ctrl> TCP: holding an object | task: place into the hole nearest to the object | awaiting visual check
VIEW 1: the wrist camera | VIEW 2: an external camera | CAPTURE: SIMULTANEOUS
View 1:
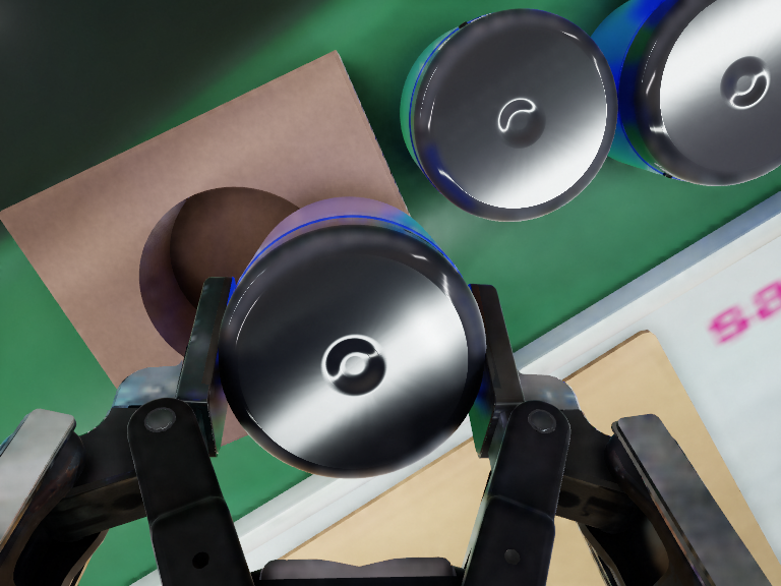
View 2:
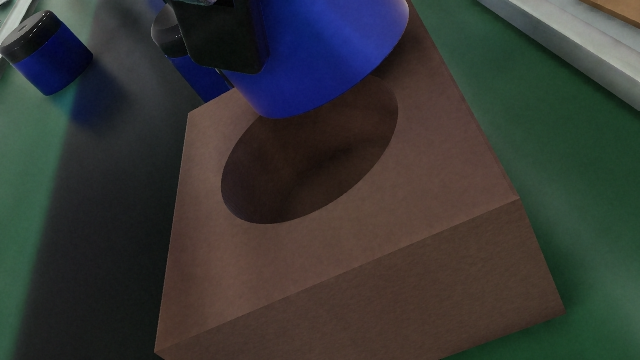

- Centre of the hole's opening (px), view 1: [241, 286]
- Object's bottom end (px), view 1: [349, 297]
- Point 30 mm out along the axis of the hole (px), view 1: [221, 324]
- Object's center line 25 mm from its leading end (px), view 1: [351, 324]
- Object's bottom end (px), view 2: [326, 54]
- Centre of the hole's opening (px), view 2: [304, 141]
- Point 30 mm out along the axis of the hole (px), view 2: [248, 65]
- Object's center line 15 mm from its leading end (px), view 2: [301, 17]
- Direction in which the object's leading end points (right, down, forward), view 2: [0.52, 0.64, 0.56]
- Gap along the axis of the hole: 6.8 mm
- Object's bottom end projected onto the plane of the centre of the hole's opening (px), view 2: [336, 70]
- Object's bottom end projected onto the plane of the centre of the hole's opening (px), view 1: [349, 290]
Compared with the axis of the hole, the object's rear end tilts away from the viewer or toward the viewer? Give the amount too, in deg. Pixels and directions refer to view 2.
4° away
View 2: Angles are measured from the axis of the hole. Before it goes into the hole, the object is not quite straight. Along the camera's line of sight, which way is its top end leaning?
Away from the camera
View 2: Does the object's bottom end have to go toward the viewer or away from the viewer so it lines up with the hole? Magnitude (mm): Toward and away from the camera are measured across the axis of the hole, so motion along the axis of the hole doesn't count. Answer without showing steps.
25.0 mm toward
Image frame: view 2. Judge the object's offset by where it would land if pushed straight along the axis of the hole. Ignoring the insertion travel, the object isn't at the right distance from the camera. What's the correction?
Bring it closer to the camera.
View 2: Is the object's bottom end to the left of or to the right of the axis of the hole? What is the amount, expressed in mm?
20.7 mm right
